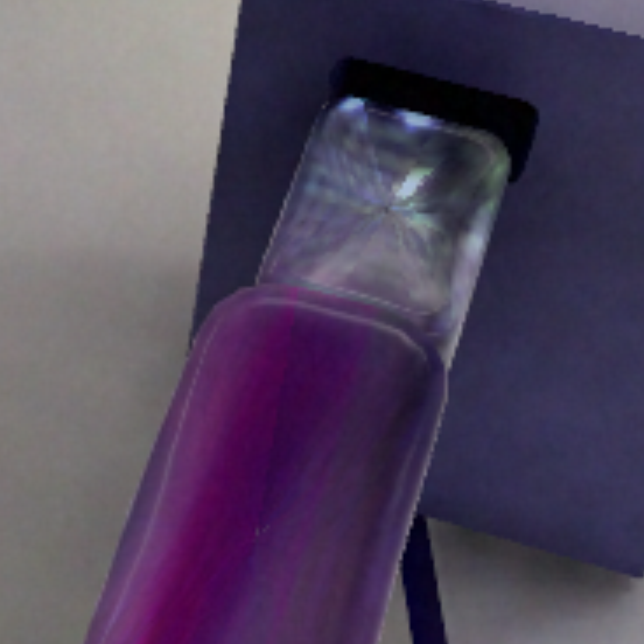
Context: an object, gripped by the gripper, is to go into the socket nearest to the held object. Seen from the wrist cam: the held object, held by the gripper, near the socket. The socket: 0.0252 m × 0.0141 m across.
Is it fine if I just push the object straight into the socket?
Not yet. Tilt the object's rear end 6.9° closer to the camera, pivoting on its leading end. Shift the object 0.7 mm right and 1.7 mm closer to the camera. Then slide it straight in.

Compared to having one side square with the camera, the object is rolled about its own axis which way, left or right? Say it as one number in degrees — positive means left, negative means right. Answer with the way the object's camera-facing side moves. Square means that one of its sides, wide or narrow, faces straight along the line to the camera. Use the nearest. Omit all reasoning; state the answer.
3.8
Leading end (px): (416, 138)
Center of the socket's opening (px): (427, 121)
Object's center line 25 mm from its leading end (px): (363, 296)
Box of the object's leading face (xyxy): [324, 84, 512, 190]
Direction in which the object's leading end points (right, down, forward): [0.35, -0.78, 0.51]
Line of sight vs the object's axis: 49.7°
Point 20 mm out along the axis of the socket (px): (390, 234)
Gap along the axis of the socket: 1.5 mm
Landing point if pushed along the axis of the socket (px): (418, 130)
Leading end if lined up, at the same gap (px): (424, 129)
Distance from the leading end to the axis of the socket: 1.8 mm
